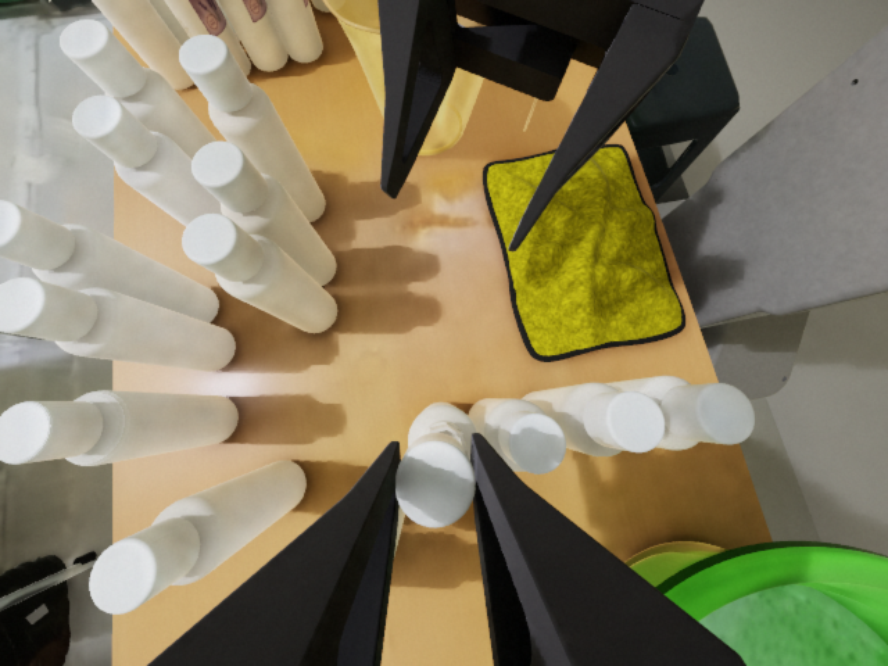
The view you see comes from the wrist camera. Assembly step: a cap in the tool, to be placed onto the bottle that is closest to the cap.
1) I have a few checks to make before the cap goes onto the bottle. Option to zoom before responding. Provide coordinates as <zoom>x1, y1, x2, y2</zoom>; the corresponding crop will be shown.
<zoom>350, 380, 490, 520</zoom>
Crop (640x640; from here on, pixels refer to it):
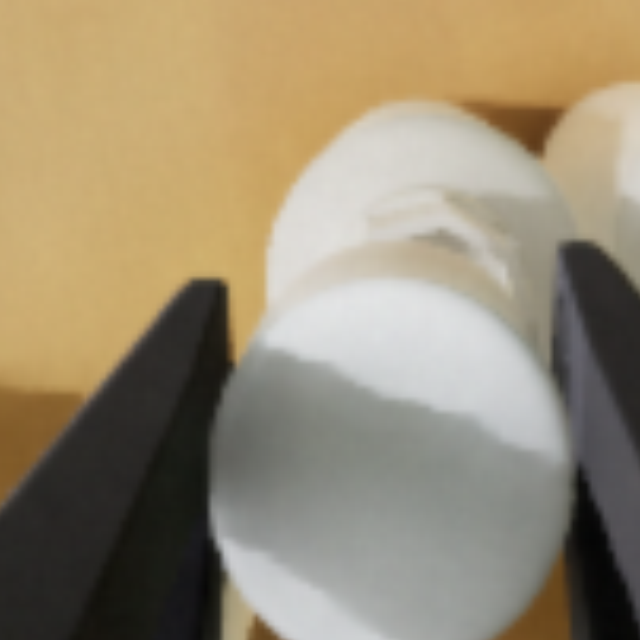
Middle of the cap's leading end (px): (394, 400)
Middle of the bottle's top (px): (431, 321)
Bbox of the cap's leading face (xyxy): [238, 238, 550, 569]
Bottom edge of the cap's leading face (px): (393, 569)
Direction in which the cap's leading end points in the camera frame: [-0.01, 0.20, 0.98]
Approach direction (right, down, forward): [-0.02, 0.20, 0.98]
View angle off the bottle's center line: 9 deg
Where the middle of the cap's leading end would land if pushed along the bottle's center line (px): (395, 360)

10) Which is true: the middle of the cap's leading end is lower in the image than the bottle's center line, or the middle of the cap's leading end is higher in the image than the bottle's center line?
Lower

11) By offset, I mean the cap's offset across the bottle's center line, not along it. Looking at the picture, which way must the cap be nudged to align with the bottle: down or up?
Up
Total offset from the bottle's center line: 4.7 mm
